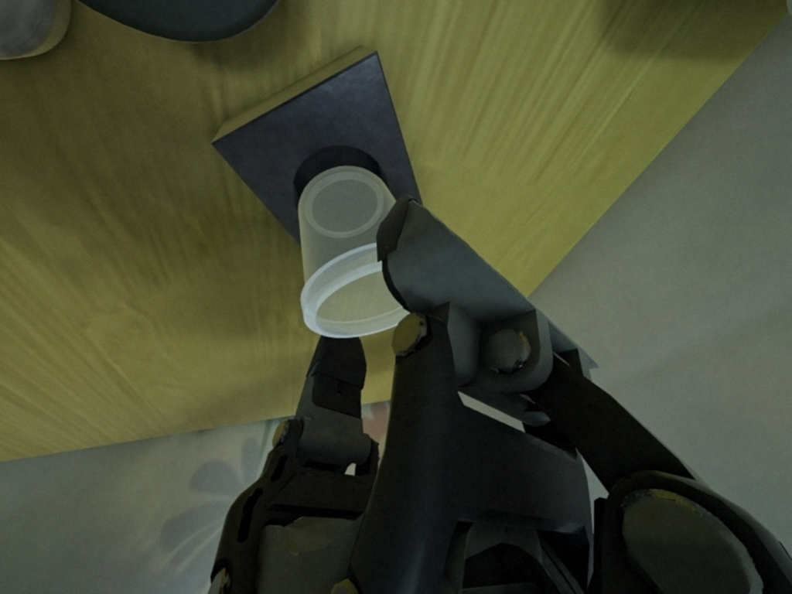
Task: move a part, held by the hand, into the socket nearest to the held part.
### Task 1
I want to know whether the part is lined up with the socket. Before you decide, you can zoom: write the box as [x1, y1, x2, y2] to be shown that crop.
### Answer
[200, 90, 440, 330]
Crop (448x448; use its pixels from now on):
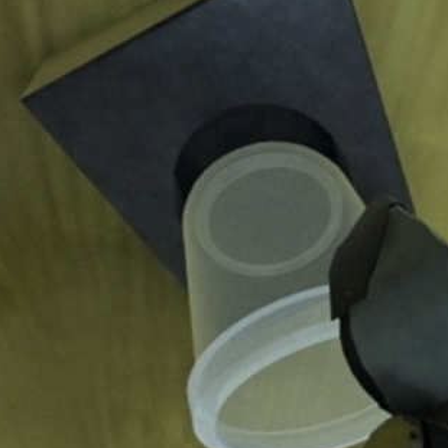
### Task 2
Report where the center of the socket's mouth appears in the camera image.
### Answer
x=267, y=201
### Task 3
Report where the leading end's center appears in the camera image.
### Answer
x=270, y=216
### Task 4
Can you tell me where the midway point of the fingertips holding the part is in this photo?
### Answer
x=356, y=376
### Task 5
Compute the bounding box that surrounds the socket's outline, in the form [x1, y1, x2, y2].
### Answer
[172, 103, 353, 277]
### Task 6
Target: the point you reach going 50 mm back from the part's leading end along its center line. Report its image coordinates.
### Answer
x=326, y=373
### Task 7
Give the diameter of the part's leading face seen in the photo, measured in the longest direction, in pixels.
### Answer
167 px
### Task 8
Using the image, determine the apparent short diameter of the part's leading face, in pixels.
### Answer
134 px
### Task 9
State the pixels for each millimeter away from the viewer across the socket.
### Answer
3.5
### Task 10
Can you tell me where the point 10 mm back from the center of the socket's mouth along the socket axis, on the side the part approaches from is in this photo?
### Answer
x=272, y=219
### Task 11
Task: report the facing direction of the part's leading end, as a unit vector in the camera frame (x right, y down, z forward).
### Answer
[-0.33, -0.84, 0.43]
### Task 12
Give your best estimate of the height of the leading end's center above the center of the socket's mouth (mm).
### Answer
8.8 mm
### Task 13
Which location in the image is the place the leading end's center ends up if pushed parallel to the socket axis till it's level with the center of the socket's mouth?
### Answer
x=266, y=201
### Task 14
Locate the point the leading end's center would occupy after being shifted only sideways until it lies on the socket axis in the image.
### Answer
x=272, y=217
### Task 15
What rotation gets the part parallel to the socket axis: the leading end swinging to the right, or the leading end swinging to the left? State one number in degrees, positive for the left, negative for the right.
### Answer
-3
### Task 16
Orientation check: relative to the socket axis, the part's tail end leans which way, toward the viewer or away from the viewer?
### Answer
Away
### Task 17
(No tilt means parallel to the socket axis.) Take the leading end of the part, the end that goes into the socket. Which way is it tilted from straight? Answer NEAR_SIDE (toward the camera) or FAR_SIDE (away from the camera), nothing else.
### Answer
NEAR_SIDE
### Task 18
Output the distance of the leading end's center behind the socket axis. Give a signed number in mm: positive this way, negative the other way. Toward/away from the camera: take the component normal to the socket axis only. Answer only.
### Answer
-0.2
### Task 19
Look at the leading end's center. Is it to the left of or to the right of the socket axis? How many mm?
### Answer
Left, 0.4 mm
